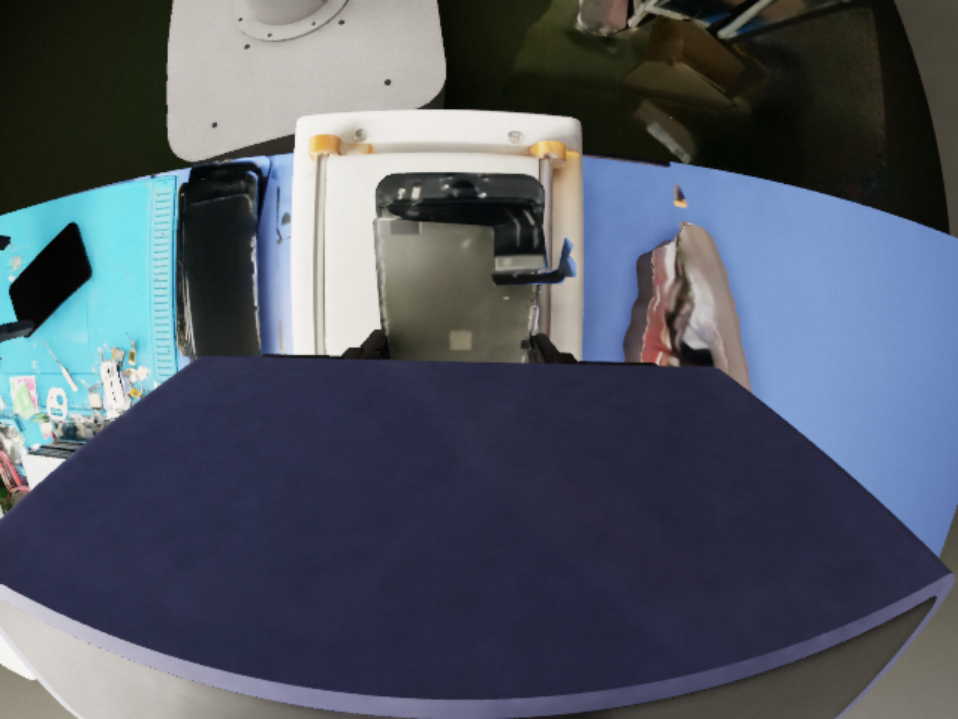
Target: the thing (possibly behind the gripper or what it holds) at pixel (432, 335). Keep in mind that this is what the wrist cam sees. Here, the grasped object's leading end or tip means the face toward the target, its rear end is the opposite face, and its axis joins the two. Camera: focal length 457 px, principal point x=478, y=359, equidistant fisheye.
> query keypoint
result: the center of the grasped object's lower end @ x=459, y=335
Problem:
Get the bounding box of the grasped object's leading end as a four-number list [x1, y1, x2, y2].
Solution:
[375, 172, 545, 451]
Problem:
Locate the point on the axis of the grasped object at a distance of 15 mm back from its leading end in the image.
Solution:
x=458, y=355
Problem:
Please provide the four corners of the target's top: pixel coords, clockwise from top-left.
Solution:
x=326, y=154, x=539, y=154, x=534, y=501, x=338, y=506
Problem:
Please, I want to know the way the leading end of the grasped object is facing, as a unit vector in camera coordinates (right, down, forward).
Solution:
[-0.03, -0.55, 0.83]
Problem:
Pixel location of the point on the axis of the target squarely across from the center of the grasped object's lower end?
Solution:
x=432, y=348
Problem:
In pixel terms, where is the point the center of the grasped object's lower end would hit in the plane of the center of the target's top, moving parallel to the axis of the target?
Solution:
x=453, y=324
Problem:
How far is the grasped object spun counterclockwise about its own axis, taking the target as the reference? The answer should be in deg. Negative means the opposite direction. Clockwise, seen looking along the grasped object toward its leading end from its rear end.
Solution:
0
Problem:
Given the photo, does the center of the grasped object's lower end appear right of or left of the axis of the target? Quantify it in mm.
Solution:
right, 10.7 mm
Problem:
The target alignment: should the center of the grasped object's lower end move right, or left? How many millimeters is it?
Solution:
left, 10.7 mm
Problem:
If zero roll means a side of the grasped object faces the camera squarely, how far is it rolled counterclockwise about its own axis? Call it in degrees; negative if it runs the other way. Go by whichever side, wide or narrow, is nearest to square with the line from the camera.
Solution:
+1
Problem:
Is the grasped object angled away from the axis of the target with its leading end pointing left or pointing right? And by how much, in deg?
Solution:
right, 4°
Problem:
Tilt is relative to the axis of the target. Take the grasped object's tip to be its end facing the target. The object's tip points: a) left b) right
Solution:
b
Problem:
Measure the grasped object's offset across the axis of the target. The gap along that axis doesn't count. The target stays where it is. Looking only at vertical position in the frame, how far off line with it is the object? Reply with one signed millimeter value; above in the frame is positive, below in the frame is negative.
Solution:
+5.4 mm
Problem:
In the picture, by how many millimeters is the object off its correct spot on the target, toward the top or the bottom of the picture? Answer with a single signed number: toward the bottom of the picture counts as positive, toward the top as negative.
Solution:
-5.4 mm
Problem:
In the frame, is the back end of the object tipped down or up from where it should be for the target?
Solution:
down
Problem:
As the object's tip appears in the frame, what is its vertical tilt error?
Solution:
Tip tilted up
